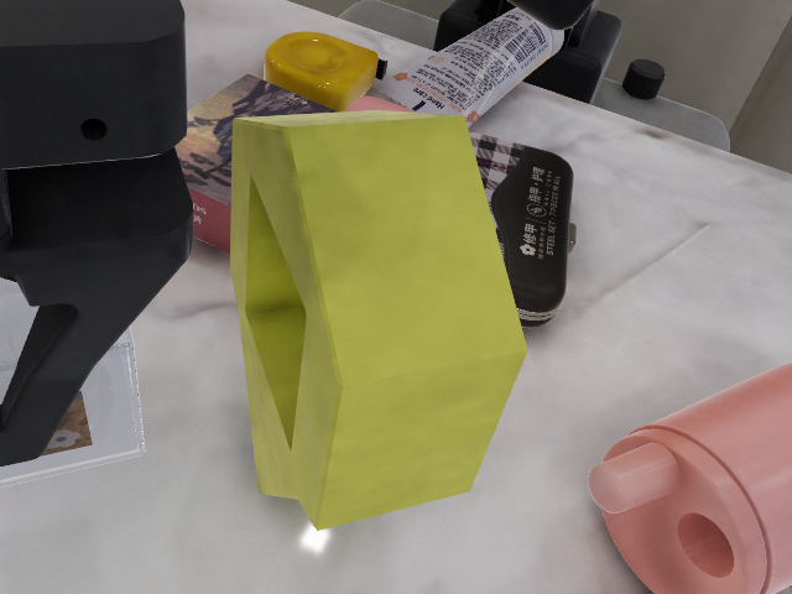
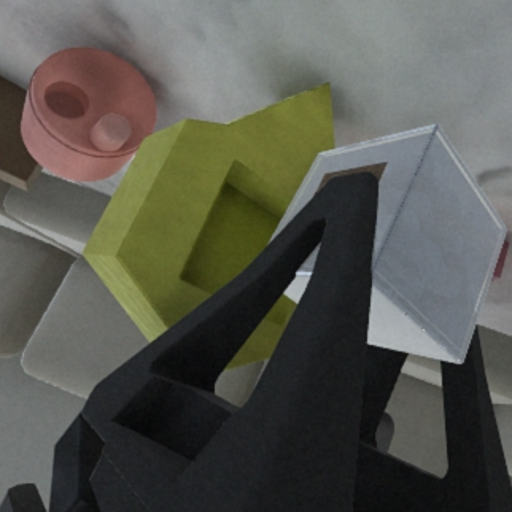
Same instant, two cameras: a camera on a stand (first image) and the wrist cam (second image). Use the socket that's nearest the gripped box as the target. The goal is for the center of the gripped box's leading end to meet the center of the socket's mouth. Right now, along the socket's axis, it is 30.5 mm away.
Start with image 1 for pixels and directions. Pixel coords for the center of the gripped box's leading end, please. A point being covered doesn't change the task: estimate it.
(123, 321)
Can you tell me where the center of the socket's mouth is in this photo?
(270, 312)
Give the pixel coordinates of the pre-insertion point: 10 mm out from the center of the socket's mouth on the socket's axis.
(225, 319)
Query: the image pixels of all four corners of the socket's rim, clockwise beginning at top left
(250, 171), (307, 313), (291, 453), (245, 312)
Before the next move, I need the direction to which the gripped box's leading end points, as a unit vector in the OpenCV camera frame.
[0.92, -0.16, 0.37]
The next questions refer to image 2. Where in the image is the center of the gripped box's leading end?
(332, 249)
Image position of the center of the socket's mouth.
(259, 246)
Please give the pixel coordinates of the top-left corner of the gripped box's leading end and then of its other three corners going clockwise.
(318, 151), (393, 232), (346, 340), (250, 271)
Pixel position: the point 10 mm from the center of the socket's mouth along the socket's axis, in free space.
(276, 247)
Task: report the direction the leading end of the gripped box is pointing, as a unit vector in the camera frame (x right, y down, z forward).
[-0.68, -0.03, 0.73]
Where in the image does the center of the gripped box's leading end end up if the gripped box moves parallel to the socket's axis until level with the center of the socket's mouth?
(276, 247)
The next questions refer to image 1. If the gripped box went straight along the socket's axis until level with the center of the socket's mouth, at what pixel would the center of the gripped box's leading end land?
(263, 301)
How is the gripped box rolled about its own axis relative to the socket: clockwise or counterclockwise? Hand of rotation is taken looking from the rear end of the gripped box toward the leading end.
Clockwise
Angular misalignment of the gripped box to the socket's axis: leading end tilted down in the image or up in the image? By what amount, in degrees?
Up, 1°
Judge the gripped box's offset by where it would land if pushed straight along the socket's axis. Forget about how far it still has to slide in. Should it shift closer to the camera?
Yes
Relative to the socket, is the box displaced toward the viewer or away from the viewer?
Away from the viewer
